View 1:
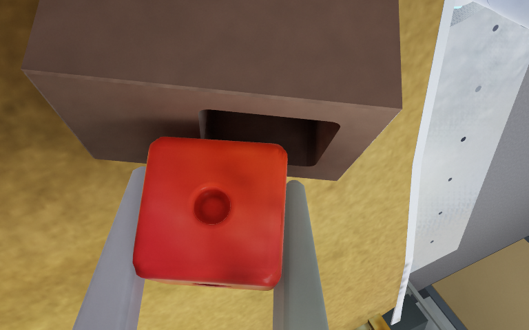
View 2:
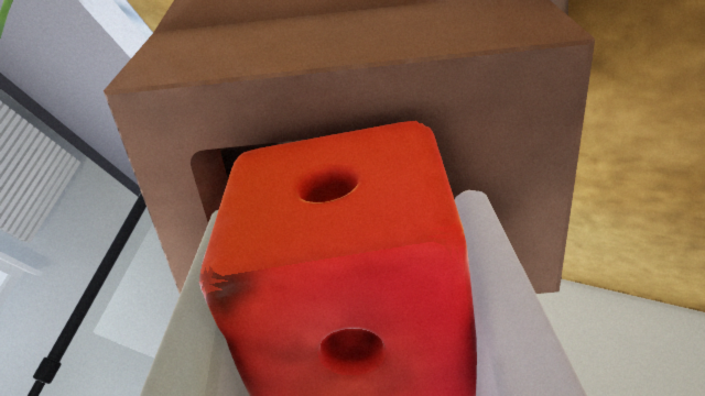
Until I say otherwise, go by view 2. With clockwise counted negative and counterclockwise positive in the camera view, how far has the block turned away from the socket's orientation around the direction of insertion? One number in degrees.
+5.1°

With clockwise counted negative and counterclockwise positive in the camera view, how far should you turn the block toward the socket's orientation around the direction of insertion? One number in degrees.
-5.1°

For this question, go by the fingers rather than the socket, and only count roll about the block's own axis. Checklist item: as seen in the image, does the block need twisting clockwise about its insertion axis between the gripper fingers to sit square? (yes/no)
Yes

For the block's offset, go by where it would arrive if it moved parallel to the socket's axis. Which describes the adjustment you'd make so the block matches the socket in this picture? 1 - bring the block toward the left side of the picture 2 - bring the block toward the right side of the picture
1

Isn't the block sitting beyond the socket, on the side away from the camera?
No

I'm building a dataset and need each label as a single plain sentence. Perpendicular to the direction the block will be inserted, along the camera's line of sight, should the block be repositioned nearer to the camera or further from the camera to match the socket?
It should be repositioned further from the camera.
